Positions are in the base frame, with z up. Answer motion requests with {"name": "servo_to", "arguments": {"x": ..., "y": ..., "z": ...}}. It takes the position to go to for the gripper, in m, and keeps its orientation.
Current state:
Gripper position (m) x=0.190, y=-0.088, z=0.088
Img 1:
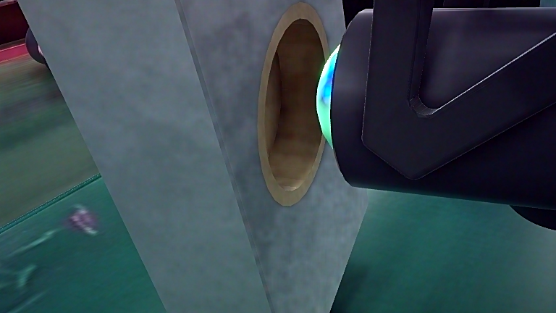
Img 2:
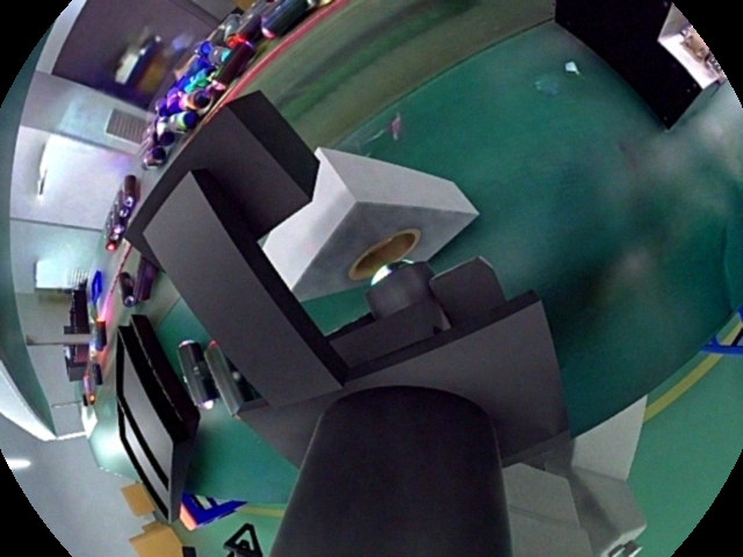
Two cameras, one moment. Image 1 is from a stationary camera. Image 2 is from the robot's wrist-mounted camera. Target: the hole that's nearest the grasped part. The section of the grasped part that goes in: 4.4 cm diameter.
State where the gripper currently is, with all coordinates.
x=0.190, y=-0.088, z=0.088
